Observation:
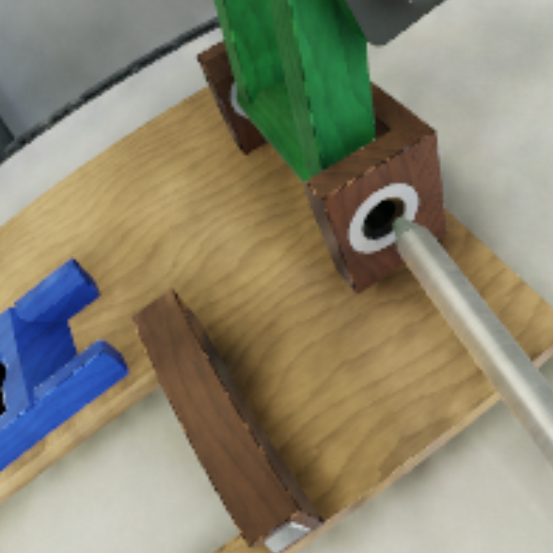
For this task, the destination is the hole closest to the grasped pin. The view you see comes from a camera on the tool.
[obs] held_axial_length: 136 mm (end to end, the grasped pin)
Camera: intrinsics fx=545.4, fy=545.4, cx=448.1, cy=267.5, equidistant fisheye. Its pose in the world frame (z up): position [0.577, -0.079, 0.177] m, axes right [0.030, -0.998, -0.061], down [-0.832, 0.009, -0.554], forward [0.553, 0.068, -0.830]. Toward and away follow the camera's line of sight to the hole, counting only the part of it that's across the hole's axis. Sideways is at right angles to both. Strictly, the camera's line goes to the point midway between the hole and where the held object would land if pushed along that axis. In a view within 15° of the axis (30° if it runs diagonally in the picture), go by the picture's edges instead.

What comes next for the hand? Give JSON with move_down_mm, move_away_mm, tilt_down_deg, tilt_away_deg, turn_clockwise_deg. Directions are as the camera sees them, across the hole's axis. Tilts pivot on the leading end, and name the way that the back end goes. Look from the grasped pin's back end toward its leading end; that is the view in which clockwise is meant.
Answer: {"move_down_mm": 2.1, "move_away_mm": -1.7, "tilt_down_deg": -6, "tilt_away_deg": 9, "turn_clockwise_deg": 0}
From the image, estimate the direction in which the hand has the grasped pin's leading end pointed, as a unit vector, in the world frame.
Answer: [0.84, 0.53, -0.10]
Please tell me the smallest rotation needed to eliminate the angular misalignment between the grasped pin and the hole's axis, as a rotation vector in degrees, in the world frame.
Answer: [4, -5, 9]
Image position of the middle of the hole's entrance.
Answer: (383, 218)
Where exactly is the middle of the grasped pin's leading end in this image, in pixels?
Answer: (399, 222)
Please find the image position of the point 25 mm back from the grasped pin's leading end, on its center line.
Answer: (449, 289)
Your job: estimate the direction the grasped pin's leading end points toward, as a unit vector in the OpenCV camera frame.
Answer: [-0.50, -0.64, 0.58]
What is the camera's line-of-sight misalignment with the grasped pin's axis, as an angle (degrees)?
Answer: 47 degrees
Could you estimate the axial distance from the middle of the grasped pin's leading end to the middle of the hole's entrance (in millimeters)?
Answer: 2.9 mm
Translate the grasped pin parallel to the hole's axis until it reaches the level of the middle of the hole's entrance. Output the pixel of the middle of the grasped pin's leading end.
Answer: (392, 215)
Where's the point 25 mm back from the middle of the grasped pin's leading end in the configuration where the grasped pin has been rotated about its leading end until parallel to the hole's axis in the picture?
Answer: (464, 286)
